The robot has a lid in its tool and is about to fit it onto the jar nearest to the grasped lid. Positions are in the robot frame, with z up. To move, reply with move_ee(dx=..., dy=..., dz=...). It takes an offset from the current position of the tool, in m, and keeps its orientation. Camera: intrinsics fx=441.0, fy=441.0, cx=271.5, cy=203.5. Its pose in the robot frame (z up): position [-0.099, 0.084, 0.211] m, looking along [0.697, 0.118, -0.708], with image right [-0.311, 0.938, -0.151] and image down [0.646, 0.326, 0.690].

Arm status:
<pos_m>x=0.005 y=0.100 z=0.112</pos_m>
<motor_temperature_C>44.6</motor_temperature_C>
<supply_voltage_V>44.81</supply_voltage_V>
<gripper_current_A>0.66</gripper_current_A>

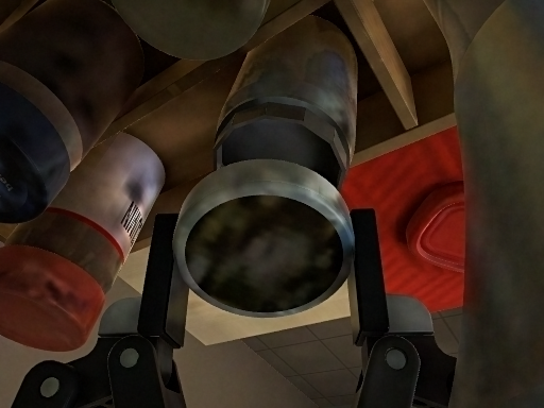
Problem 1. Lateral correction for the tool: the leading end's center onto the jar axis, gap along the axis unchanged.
move_ee(dx=0.000, dy=0.000, dz=0.000)
